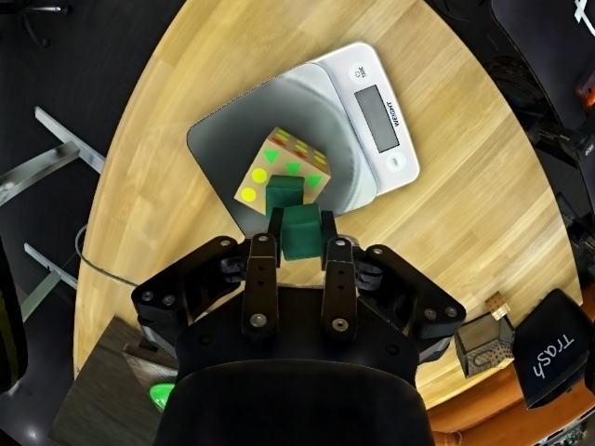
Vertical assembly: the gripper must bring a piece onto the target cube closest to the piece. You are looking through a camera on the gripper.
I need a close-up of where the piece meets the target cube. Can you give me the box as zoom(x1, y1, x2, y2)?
zoom(240, 150, 360, 270)
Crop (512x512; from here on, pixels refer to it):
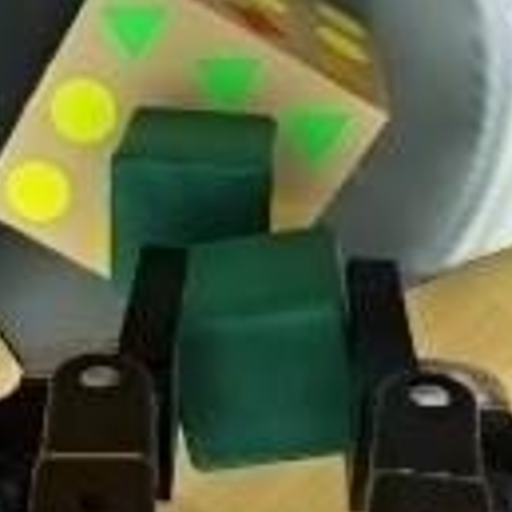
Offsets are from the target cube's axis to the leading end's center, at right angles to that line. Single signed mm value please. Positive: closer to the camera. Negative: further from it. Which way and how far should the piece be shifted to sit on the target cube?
6.0
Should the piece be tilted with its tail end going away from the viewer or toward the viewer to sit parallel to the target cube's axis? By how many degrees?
0°
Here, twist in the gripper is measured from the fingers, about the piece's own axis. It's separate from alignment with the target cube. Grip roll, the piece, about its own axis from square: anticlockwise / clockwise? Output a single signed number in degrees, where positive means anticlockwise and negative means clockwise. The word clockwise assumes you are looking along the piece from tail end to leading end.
14
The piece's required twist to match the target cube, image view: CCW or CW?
CW
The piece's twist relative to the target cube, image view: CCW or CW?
CCW
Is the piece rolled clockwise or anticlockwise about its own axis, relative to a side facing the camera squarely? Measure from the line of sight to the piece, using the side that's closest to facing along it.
anticlockwise
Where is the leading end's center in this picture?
[266, 303]
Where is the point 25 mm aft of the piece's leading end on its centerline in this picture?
[264, 393]
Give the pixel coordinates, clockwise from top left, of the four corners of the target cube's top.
[109, 157], [272, 169], [261, 311], [108, 299]
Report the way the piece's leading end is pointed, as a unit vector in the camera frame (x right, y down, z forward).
[0.02, -0.50, 0.87]
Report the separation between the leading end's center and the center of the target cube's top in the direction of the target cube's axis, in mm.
7.2 mm
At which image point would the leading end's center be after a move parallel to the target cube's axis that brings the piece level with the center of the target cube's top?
[268, 282]
